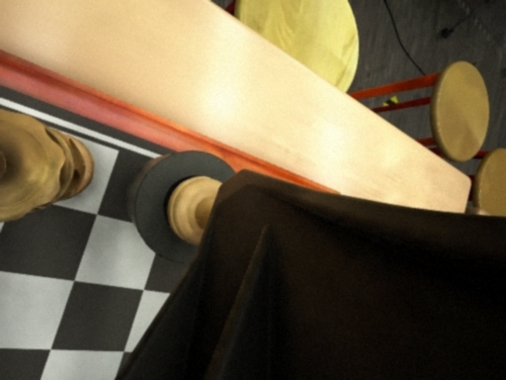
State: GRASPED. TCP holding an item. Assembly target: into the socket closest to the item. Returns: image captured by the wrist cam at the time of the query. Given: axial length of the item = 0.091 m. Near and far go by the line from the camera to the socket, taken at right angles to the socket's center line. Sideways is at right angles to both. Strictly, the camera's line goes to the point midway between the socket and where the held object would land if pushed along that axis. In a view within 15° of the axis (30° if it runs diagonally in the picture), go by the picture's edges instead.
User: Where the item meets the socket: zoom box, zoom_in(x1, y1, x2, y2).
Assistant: zoom_in(120, 140, 260, 280)
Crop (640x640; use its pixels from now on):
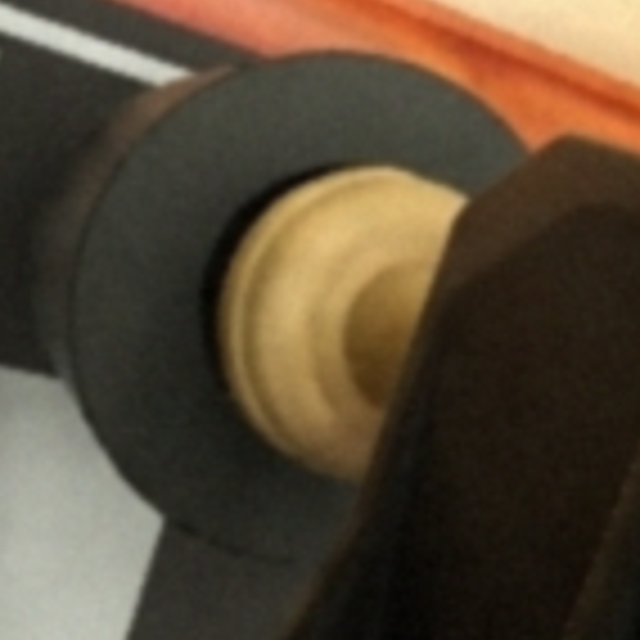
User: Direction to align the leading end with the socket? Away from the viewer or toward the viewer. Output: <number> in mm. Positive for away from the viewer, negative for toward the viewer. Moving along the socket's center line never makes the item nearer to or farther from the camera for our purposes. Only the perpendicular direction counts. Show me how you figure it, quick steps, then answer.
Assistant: Leading end at (364,320), socket at (346,310)
Gap along the axis ≈ 11.4 mm
Pushed straight in, it lands at (332,307)
Its miss has a component of 14.2 px toward the viewer
Scale that way ≈ 8.93 px/mm
Offset = 14.2 / 8.93 = 1.6 mm
Final answer: 1.6
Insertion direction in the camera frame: [-0.47, -0.06, 0.88]
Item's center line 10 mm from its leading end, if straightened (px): (397,333)
